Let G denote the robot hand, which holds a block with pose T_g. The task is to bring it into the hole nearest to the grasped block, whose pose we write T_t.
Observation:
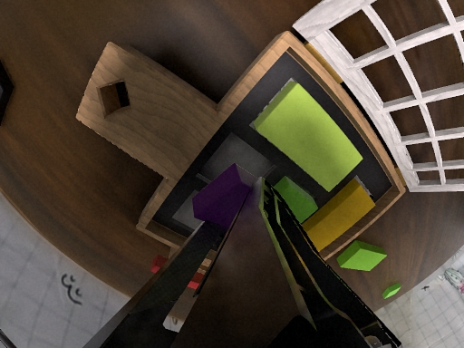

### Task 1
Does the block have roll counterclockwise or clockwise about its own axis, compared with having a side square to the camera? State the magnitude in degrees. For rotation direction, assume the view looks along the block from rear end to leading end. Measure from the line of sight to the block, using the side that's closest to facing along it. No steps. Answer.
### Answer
33 deg counterclockwise

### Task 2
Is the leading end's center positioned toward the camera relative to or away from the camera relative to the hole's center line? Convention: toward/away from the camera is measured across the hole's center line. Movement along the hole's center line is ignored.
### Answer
away

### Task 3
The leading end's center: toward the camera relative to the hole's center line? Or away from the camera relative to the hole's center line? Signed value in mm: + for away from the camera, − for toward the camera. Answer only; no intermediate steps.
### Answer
4

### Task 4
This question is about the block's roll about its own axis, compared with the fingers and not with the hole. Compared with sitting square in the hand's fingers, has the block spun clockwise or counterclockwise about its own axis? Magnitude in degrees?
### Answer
0 deg

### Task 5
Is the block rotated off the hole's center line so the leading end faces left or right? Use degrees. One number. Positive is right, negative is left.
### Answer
-9

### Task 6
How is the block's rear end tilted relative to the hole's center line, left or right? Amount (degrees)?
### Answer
9 deg right

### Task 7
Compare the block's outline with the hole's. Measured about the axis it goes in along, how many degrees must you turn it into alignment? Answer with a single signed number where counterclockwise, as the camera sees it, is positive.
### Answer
+7 degrees

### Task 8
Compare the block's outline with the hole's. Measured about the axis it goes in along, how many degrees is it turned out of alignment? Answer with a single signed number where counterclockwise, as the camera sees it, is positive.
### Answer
-7 degrees

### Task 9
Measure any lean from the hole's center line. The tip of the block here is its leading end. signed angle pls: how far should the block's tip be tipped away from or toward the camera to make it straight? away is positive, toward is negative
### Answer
+16°

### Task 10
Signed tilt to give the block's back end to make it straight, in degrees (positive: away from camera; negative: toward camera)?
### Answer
-16°
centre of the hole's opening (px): (236, 171)
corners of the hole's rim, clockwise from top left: (231, 131), (277, 166), (240, 203), (195, 176)
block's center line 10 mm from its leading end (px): (237, 209)
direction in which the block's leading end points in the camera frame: [-0.21, -0.71, 0.68]
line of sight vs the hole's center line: 30 deg
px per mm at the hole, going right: 2.0
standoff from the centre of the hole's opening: 12 mm
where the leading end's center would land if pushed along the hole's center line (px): (231, 178)
